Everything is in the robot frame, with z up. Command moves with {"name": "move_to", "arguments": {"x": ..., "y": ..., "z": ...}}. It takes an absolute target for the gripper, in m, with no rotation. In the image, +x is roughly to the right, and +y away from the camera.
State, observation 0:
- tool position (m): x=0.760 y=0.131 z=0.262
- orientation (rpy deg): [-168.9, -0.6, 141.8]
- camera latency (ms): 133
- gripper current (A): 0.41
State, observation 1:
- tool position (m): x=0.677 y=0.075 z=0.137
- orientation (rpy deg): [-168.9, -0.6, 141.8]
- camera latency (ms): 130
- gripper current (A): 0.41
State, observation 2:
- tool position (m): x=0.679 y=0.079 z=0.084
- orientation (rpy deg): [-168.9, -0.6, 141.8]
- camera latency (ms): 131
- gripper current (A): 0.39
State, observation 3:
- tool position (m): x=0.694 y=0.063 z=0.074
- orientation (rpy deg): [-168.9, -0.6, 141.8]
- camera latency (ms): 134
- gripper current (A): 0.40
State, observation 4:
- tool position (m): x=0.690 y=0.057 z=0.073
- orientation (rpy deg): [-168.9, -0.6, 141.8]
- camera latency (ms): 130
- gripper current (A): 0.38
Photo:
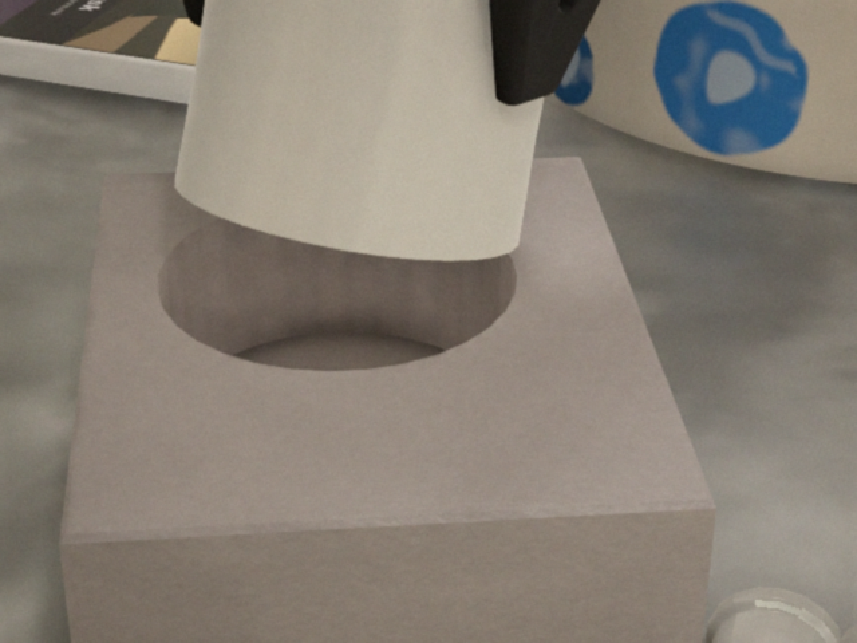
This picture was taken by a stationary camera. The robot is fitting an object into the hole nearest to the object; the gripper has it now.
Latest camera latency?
130 ms

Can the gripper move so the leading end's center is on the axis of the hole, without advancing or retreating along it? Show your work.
Now at x=0.690 y=0.057 z=0.073
Move by x=-0.002 y=-0.004 z=0.000
x: 0.690 - 0.002 = 0.688
y: 0.057 - 0.004 = 0.053
z: 0.073 + 0.000 = 0.073
Answer: {"name": "move_to", "arguments": {"x": 0.688, "y": 0.053, "z": 0.073}}

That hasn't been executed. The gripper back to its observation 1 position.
{"name": "move_to", "arguments": {"x": 0.677, "y": 0.075, "z": 0.137}}
